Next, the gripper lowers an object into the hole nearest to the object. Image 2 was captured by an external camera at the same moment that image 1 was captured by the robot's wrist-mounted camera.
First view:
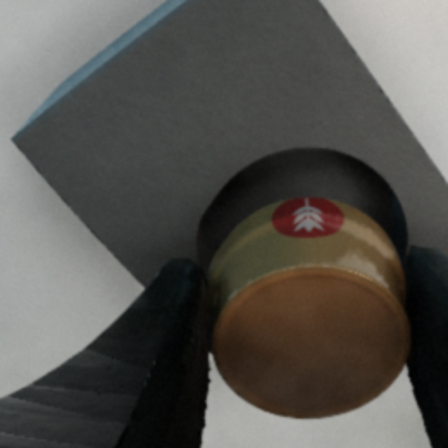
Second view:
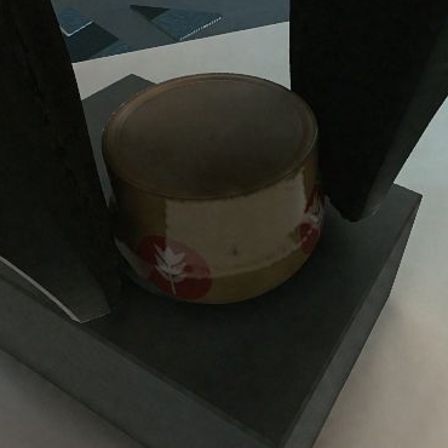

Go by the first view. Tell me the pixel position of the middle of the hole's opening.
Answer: (303, 248)
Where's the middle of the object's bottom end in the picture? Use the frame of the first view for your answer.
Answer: (305, 280)
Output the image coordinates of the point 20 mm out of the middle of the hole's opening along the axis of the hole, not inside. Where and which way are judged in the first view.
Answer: (316, 307)
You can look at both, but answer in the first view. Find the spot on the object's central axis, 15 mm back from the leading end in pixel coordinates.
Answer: (310, 326)
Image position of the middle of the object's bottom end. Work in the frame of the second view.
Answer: (224, 220)
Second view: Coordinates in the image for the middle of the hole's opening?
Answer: (216, 213)
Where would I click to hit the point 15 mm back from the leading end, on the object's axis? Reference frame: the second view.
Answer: (217, 157)
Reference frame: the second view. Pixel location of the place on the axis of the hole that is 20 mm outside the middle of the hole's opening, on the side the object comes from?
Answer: (212, 130)
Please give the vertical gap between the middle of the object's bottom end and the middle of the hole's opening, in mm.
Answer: 3.4
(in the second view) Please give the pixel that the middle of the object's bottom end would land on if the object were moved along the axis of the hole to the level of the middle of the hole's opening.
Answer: (224, 232)
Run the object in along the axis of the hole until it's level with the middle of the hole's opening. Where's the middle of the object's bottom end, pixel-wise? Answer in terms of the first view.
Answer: (303, 271)
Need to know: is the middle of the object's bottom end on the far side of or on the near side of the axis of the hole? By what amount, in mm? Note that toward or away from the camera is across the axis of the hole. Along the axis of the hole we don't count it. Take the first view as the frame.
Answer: 5.2 mm to the far side
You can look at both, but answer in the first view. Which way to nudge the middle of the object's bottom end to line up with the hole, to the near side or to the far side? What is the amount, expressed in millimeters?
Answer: 5.2 mm to the near side
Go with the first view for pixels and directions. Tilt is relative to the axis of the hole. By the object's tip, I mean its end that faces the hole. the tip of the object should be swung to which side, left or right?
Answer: left
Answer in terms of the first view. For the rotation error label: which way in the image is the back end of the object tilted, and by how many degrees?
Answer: Left, 3°
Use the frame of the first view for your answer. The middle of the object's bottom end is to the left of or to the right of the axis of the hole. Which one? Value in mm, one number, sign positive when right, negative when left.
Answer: -0.9
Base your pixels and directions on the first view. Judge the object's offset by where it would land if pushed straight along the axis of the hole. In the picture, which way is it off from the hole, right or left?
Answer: left
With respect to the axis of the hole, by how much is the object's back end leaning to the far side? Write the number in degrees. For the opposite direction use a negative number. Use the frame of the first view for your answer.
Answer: -1
